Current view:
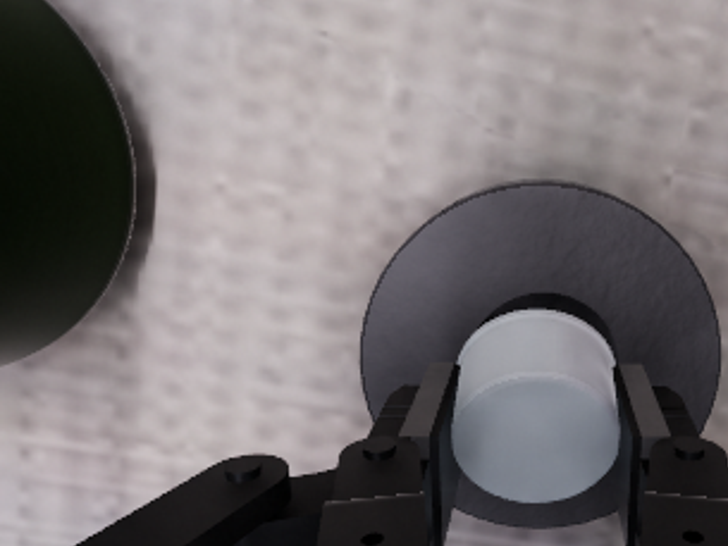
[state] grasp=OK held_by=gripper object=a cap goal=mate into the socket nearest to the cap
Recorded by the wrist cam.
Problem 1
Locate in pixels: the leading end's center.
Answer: (536, 377)
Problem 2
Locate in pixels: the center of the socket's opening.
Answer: (543, 366)
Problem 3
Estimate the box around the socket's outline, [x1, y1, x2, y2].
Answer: [467, 292, 618, 436]
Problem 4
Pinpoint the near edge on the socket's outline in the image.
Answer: (540, 292)
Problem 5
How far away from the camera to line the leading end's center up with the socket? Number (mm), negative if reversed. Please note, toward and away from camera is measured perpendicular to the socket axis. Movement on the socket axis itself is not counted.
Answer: 2.1
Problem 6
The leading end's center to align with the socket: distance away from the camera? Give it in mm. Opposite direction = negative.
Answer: 2.1
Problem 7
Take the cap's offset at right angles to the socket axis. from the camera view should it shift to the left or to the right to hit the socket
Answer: to the right
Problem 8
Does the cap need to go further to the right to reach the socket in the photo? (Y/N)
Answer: Y
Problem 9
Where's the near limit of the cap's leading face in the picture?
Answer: (532, 308)
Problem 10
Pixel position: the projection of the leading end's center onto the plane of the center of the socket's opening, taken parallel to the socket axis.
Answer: (536, 357)
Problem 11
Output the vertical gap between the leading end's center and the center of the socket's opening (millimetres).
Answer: 14.6
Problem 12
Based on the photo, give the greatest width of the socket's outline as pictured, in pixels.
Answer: 150
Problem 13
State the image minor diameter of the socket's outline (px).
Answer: 143
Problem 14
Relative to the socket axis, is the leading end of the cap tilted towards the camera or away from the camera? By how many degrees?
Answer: 18° towards
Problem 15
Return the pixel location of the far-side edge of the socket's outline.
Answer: (547, 436)
